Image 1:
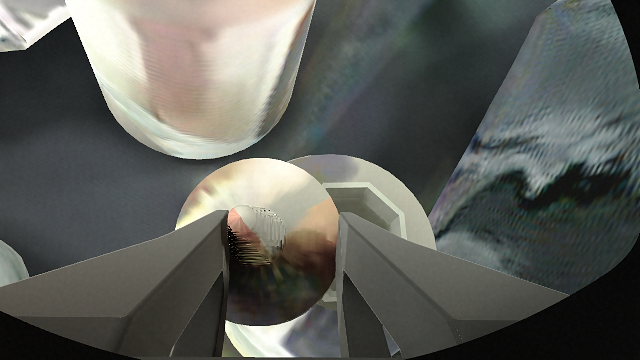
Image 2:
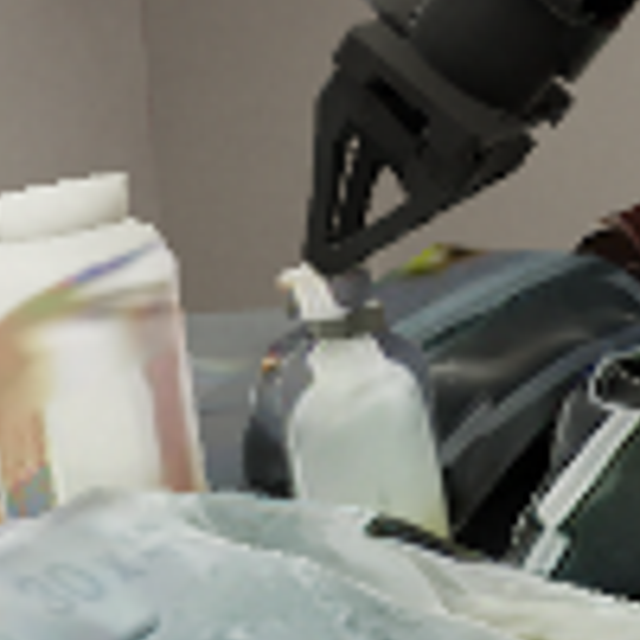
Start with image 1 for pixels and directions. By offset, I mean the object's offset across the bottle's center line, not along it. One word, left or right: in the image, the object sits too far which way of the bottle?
left
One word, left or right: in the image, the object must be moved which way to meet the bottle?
right
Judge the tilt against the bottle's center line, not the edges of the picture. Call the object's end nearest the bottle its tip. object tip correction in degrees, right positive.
-10
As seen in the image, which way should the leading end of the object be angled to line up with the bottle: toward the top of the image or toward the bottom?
bottom
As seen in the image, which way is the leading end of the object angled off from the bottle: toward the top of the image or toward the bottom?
top
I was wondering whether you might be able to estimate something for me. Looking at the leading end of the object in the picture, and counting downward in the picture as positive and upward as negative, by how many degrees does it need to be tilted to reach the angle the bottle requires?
+4°
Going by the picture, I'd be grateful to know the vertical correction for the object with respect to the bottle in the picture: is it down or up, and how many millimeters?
Up, 4.0 mm
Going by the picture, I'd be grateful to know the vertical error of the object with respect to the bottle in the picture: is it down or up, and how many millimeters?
Down, 4.0 mm
